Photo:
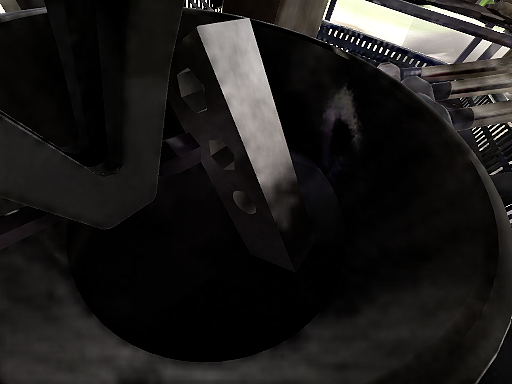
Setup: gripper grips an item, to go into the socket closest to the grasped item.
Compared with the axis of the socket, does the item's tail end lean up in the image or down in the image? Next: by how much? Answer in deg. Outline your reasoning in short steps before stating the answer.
Leading end at (190, 148)
30 mm back along its center line: (94, 190)
If it were straight, that would be at (101, 200)
The difference has a component of 11.1 px up in the image
At about 4.32 px/mm, that's 11.1 / 4.32 = 2.6 mm
Its tail end leans asin(2.6 / 30) = 5° that way, so its leading end points down in the image
Answer: 5 deg up
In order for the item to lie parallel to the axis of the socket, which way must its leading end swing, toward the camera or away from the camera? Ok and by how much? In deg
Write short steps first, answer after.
Leading end at (190, 148)
30 mm back along its center line: (94, 190)
If it were straight, that would be at (101, 200)
The difference has a component of 1.5 px toward the camera
At about 0.46 px/mm, that's 1.5 / 0.46 = 3.3 mm
Its tail end leans asin(3.3 / 30) = 6° that way, so its leading end points away from the camera
Answer: 6 deg toward
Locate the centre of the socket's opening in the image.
(221, 155)
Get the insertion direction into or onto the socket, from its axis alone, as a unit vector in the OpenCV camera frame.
[0.59, -0.58, 0.57]
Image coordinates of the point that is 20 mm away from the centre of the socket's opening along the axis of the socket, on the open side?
(179, 184)
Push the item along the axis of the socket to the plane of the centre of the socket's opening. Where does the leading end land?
(209, 136)
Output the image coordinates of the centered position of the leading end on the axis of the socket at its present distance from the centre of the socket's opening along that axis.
(203, 167)
